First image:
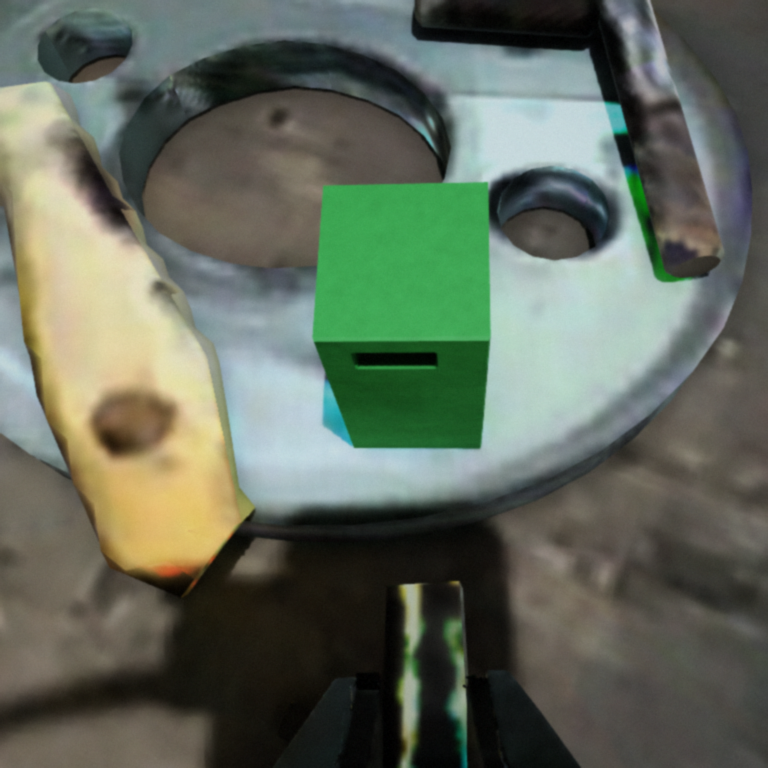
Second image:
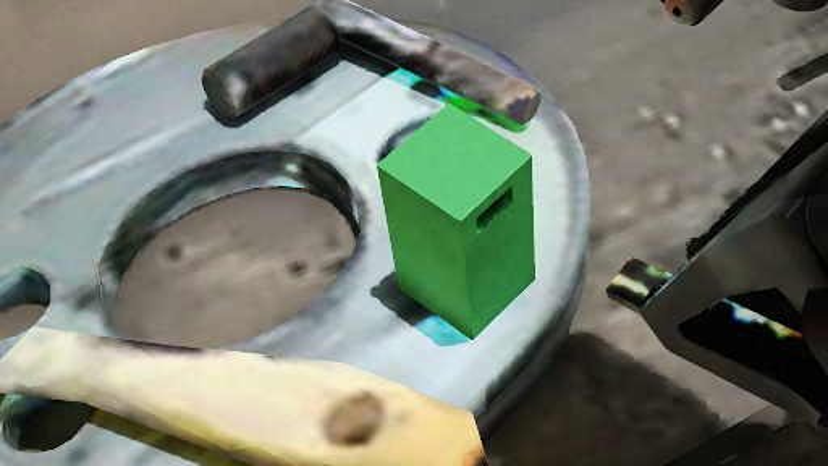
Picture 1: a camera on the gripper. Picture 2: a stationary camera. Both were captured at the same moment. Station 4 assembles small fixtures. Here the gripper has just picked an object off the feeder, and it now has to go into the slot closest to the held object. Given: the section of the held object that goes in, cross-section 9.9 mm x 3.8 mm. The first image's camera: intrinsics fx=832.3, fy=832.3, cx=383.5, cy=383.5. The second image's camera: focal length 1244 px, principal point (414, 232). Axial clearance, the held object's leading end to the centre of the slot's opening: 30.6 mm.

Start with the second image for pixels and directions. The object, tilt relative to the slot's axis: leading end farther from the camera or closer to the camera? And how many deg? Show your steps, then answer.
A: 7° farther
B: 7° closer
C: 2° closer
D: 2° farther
If it were straight, the object would be seen about 71° from end-on
It's seen about 64° from end-on
Its tail end leans 71 - 64 = 7° closer to the camera, so its leading end points farther from the camera
Final answer: A
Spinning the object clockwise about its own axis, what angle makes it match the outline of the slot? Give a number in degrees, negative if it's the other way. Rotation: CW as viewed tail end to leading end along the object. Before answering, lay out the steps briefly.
Across its leading end, its midline runs from (606, 293) to (632, 260)
Matched to the slot, that would run from (606, 291) to (632, 262)
So it's rolled about 8° counterclockwise
Final answer: 8
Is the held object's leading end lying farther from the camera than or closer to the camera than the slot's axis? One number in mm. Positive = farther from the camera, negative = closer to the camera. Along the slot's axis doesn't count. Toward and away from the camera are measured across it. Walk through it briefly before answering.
The second image: leading end at (619, 277), slot at (494, 210)
The first image: leading end at (425, 586), slot at (395, 361)
Let g be the gap along the axis, d the offset away from the second image's camera, and s the offset downward in the second image
s ≈ -2.5 mm
In the second image it looks 29.6 mm out along the axis: 0.9 g + 0.43 d = 29.6
In the first image it looks 4.7 mm across the axis (right is positive): 0.57 d - 0.82 s = 4.7
Solving: g = 30.7 mm, d = 4.6 mm
Final answer: 4.6
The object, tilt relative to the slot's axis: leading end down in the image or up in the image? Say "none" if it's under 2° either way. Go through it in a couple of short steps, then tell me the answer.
Leading end at (619, 277)
10 mm back along its center line: (659, 296)
If it were straight, that would be at (658, 302)
The difference has a component of 5.4 px up in the image
At about 4.87 px/mm, that's 5.4 / 4.87 = 1.1 mm
Its tail end leans asin(1.1 / 10) = 6° that way, so its leading end points down in the image
Final answer: Down
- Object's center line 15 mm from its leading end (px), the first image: (426, 709)
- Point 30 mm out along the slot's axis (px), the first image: (388, 578)
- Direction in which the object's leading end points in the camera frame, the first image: [0.01, -0.85, 0.53]
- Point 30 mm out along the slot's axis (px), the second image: (604, 281)
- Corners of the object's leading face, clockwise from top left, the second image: (630, 255), (633, 265), (608, 298), (604, 288)
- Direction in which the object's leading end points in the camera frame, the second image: [-0.72, -0.37, 0.58]
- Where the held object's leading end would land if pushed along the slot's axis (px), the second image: (508, 205)
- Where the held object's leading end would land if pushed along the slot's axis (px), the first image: (428, 368)
